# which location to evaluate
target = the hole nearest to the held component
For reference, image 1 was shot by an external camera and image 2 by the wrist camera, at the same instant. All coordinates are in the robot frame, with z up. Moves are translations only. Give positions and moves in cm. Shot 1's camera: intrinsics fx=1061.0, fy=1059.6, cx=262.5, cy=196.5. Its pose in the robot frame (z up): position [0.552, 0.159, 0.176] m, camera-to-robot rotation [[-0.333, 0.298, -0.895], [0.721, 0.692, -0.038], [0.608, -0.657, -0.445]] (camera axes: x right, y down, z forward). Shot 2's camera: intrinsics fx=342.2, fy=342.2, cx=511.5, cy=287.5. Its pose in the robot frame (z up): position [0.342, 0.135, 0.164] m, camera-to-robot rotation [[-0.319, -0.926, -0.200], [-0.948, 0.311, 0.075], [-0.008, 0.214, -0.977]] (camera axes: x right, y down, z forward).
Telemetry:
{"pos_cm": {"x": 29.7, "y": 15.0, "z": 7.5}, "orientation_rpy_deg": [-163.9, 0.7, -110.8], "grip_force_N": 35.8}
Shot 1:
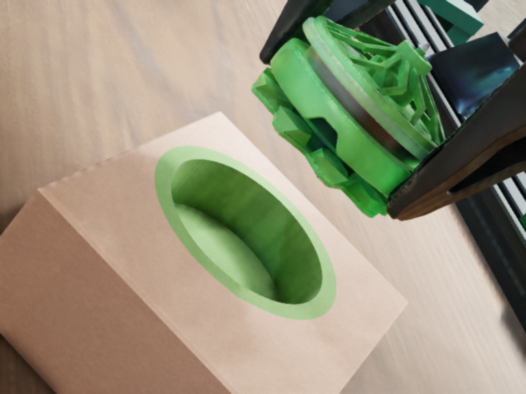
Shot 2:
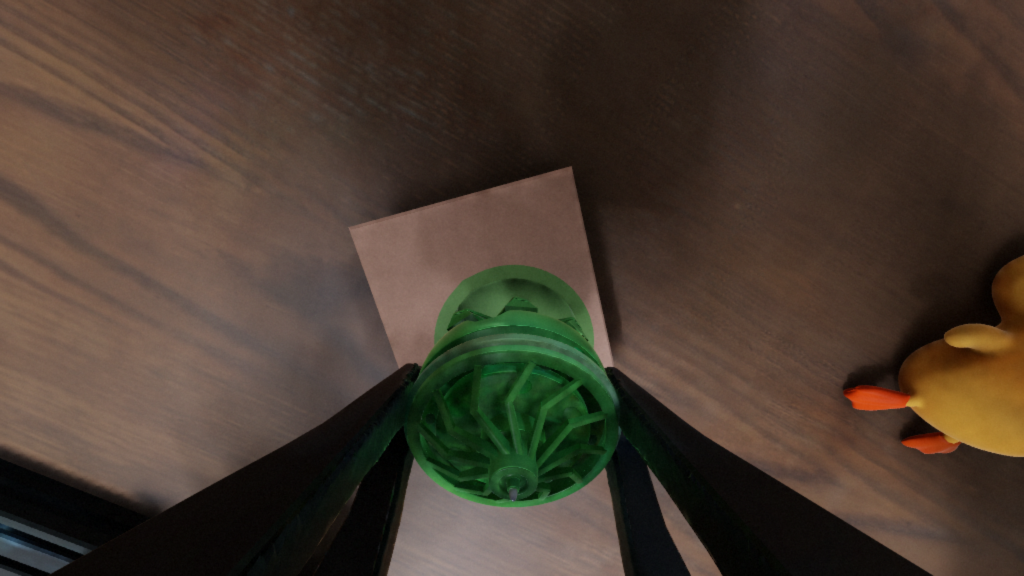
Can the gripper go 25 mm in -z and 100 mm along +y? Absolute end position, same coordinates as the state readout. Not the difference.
{"x": 29.7, "y": 25.0, "z": 5.0}
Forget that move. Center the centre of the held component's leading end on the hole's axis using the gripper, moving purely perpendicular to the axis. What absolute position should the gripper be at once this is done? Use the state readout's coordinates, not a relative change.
{"x": 29.3, "y": 15.1, "z": 7.5}
